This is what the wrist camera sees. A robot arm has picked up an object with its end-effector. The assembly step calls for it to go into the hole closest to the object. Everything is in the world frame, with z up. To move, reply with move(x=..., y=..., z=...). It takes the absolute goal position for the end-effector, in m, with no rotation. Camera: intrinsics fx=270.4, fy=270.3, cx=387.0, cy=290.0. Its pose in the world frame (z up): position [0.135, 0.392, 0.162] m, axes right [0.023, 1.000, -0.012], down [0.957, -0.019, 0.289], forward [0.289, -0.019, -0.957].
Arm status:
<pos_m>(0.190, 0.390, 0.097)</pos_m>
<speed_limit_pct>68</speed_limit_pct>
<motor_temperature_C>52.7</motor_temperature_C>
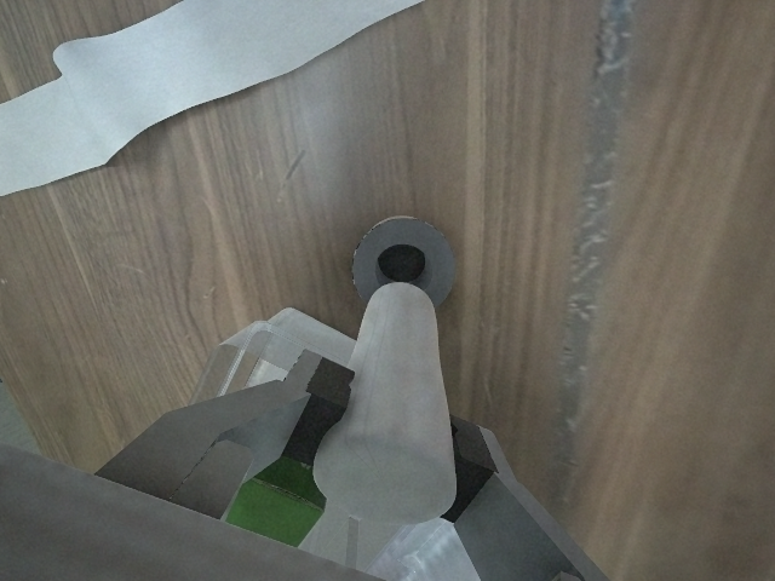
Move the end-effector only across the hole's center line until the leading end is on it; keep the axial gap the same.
move(x=0.178, y=0.392, z=0.097)
